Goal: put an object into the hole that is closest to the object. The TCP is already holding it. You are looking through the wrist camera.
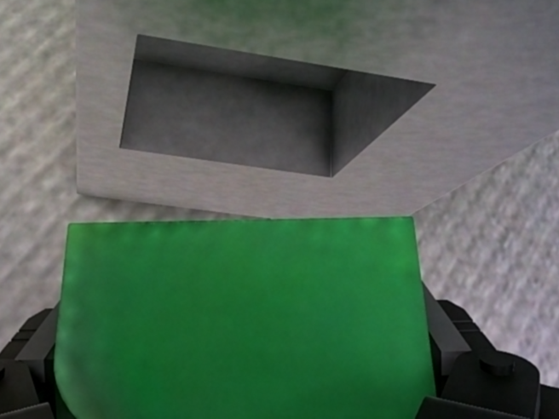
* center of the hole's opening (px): [255, 120]
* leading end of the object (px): [244, 255]
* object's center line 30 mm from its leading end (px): [246, 403]
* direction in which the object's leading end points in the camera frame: [-0.01, -0.90, 0.43]
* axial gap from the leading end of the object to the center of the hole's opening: 32.9 mm
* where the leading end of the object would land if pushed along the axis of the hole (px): [252, 121]
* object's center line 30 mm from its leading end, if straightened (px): [235, 403]
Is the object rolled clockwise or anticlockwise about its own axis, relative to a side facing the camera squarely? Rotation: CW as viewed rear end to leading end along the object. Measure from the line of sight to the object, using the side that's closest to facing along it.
anticlockwise
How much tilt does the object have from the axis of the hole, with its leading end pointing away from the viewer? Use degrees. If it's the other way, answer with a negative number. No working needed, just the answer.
-1
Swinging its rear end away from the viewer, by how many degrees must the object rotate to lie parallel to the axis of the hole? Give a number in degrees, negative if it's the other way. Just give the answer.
-1
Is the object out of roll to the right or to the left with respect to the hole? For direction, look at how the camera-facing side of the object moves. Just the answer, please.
left
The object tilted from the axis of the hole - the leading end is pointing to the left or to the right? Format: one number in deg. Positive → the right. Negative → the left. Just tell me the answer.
-4
